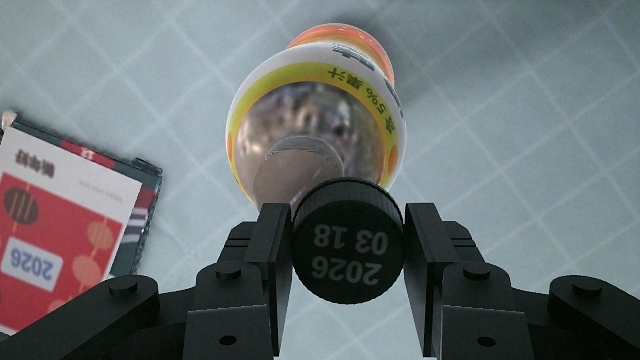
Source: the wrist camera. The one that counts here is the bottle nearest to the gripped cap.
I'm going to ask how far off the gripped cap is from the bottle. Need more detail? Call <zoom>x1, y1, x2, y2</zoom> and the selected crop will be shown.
<zoom>190, 20, 530, 360</zoom>
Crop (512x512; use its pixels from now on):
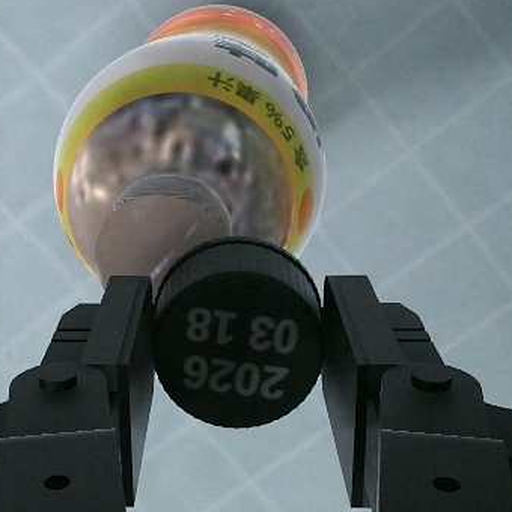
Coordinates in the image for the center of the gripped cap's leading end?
(237, 315)
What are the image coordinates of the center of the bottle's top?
(160, 260)
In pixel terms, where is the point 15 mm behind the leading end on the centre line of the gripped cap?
(238, 350)
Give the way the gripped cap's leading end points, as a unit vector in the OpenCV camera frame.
[0.03, -0.31, 0.95]
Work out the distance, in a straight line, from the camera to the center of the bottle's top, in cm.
17.2 cm
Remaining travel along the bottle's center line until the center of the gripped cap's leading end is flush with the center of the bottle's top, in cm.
0.61 cm
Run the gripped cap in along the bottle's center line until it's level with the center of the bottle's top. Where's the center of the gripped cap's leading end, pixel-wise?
(238, 302)
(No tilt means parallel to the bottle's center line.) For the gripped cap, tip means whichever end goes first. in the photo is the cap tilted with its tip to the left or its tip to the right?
left
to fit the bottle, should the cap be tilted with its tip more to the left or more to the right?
right
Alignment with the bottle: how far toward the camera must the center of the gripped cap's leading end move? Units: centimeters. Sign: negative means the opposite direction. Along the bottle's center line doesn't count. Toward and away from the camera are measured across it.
+0.51
